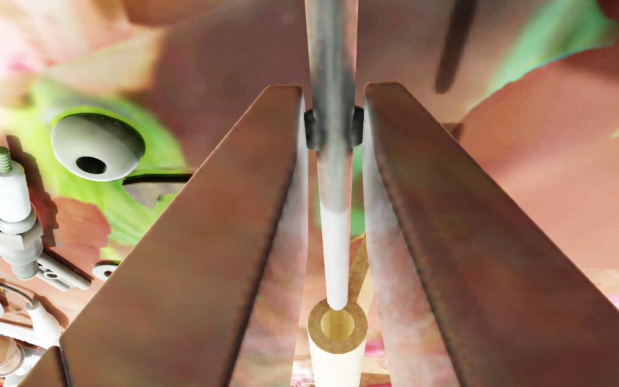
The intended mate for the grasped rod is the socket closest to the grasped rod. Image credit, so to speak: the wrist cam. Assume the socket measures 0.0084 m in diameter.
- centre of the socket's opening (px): (337, 324)
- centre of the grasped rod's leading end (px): (337, 304)
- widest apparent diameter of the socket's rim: 34 px
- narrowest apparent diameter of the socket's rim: 32 px
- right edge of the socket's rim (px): (354, 324)
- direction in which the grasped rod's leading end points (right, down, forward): [0.05, 0.49, 0.87]
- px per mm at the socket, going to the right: 4.0
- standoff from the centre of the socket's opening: 12.6 mm
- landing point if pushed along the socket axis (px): (337, 323)
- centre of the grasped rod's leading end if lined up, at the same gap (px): (337, 305)

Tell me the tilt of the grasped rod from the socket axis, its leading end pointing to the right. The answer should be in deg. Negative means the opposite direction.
0

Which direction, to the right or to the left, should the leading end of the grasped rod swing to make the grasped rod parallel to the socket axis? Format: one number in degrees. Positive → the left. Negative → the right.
0

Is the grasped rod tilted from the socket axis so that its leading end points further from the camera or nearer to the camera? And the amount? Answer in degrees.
further, 4°

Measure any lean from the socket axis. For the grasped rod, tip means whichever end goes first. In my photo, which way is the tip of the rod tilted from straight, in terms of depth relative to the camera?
Away from the camera
